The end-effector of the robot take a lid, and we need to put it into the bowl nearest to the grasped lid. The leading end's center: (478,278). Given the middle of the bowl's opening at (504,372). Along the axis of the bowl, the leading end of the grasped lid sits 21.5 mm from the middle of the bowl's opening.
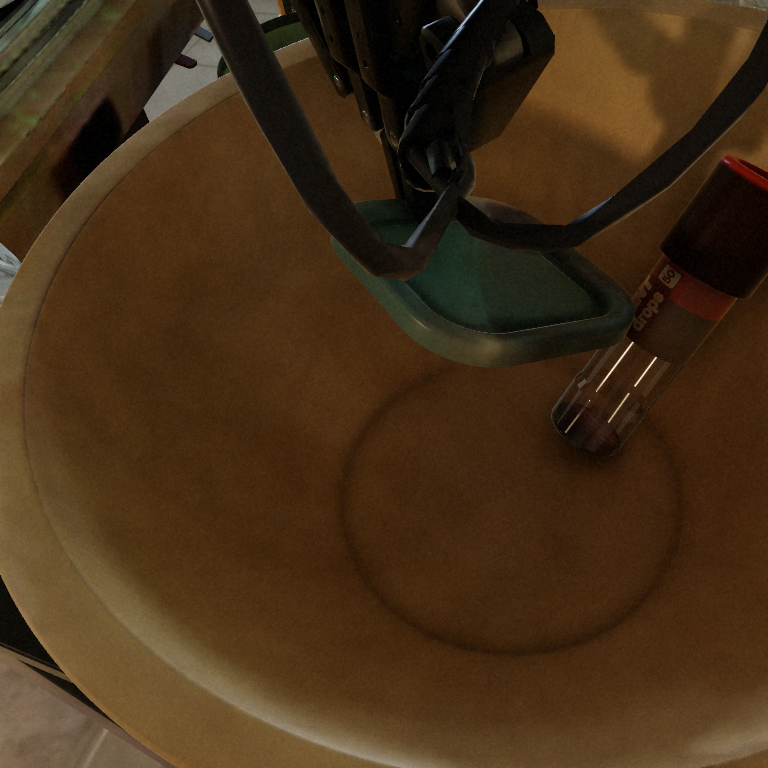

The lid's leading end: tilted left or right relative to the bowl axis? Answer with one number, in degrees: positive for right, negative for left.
-21
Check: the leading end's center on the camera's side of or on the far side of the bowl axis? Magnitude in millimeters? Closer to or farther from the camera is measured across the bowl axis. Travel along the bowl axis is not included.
26 mm to the far side
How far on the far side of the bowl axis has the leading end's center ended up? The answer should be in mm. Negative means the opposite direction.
26
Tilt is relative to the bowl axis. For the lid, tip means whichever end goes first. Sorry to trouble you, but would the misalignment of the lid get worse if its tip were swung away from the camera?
No
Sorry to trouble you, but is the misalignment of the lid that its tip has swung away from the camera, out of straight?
No
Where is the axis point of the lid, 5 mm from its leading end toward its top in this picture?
(483,266)
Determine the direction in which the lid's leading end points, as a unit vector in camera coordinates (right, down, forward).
[-0.23, 0.76, 0.60]
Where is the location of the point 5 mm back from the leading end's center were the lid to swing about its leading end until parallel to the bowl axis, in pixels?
(478,267)
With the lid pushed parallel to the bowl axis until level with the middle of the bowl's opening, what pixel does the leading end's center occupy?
(481,319)
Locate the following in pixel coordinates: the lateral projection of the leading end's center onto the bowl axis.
(502,331)
